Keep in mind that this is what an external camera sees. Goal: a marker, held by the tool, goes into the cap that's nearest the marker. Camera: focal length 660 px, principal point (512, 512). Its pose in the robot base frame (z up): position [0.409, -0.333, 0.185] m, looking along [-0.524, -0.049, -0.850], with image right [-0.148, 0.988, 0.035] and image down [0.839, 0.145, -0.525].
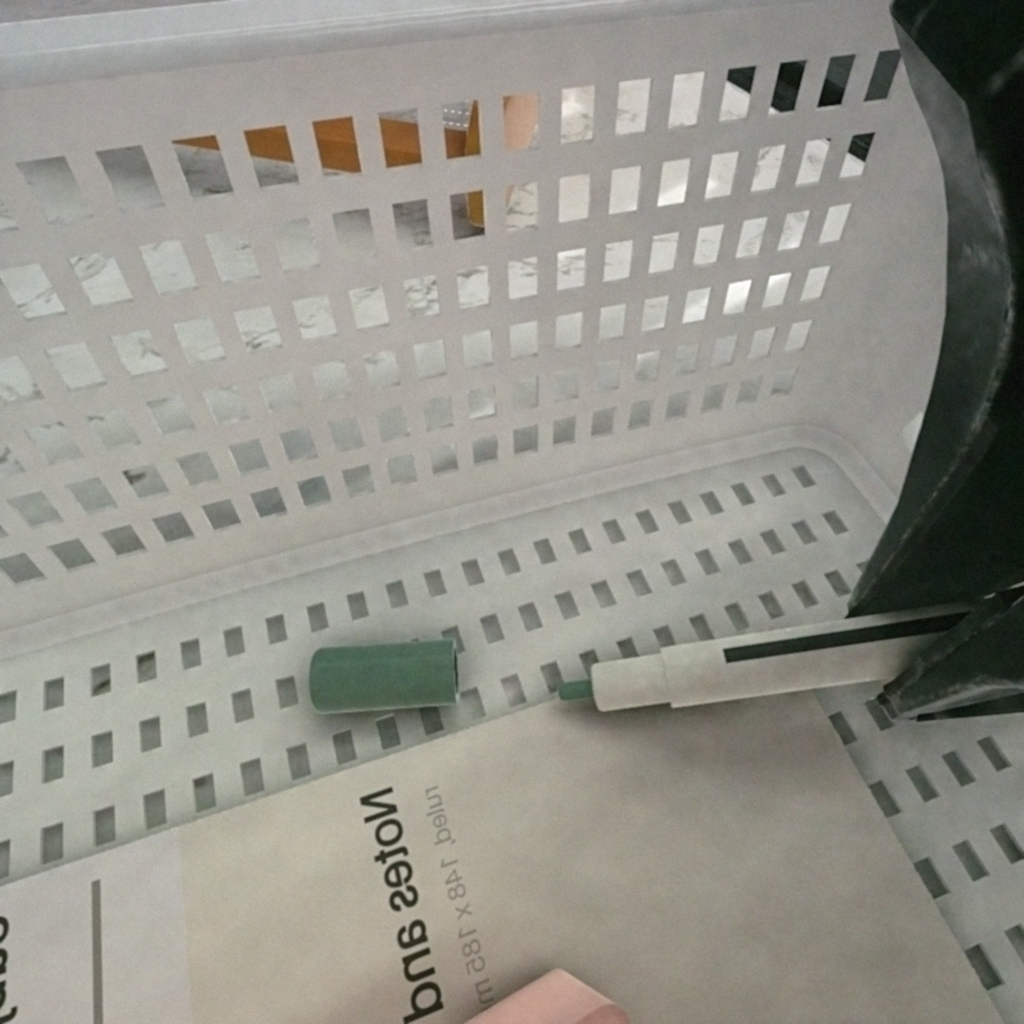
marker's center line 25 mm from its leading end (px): (675, 675)

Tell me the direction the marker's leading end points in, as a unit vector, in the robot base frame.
[0.21, -0.93, -0.29]
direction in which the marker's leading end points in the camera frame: [-0.96, 0.19, 0.18]

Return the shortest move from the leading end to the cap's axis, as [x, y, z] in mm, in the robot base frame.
[-5.7, -1.4, 1.8]

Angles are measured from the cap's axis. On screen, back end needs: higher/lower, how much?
Lower, 4.3°
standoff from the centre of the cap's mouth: 21.5 mm

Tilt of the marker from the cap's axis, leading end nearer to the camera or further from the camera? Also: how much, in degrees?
13.7 degrees further

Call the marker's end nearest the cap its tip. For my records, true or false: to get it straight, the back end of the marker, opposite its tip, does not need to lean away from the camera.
False
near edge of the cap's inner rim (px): (454, 670)
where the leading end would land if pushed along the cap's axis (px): (457, 700)
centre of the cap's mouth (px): (455, 670)

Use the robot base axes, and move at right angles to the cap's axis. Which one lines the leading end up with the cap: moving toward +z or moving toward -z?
+z

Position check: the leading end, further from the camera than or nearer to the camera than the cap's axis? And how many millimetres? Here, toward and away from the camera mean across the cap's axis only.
Hard to tell from this view: somewhere between 5.0 mm nearer and 8.0 mm further. A closer look or another angle would help.
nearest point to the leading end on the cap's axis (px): (555, 663)

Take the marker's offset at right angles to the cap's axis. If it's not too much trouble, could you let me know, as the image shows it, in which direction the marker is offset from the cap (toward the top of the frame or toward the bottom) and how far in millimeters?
Toward the bottom of the frame, 6.2 mm
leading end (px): (557, 693)
